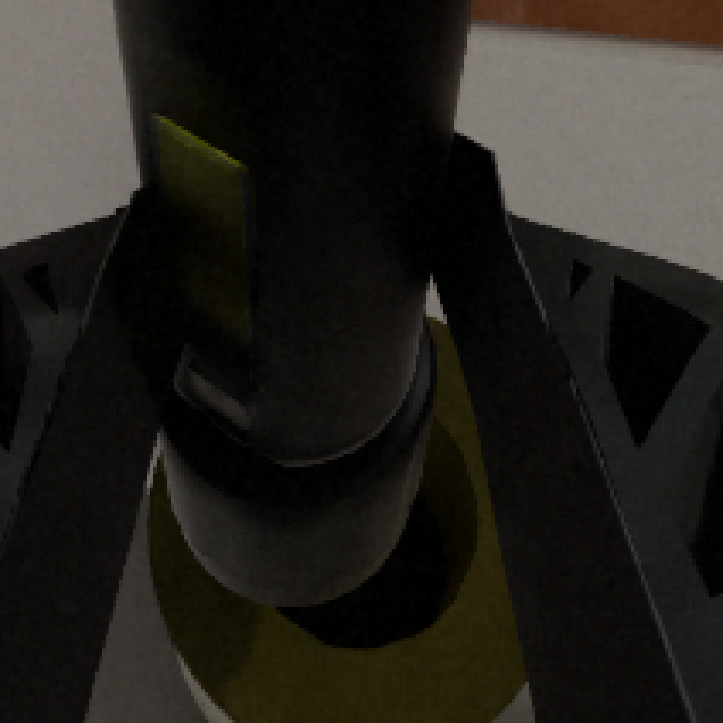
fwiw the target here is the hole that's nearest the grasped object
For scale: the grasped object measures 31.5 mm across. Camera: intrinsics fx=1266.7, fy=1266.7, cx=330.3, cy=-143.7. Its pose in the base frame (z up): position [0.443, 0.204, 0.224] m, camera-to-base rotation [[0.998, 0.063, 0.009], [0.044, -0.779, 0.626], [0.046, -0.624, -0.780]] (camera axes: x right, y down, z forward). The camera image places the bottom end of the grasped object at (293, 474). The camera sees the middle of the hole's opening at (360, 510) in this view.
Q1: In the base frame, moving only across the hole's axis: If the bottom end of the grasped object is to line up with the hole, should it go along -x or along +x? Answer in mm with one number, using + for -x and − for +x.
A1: -9.8
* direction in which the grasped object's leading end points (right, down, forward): [-0.02, 0.71, 0.70]
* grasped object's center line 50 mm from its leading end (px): (293, 288)
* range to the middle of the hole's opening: 19.9 cm

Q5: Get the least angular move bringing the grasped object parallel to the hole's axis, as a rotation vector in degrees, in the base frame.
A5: [7, 2, 0]
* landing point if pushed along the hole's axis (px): (290, 510)

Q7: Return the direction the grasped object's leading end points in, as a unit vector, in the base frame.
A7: [0.03, -0.11, -0.99]
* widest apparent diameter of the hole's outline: 264 px
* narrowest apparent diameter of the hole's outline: 235 px

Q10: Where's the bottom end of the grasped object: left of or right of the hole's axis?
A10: left

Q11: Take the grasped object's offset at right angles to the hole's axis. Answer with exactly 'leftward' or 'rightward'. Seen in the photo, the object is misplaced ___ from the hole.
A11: leftward

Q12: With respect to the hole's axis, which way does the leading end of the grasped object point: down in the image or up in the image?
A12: down

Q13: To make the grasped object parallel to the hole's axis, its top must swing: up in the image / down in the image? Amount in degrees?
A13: down, 6.7°
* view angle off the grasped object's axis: 19.3°

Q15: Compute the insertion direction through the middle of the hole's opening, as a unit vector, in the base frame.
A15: [0.00, 0.00, -1.00]

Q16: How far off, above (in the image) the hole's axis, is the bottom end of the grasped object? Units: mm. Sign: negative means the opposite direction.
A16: -0.1

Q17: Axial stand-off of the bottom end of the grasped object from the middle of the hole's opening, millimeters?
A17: Can't tell exactly from nearly end-on: probably 13 to 34 mm. A look from the side would help.
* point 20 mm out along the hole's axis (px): (370, 475)
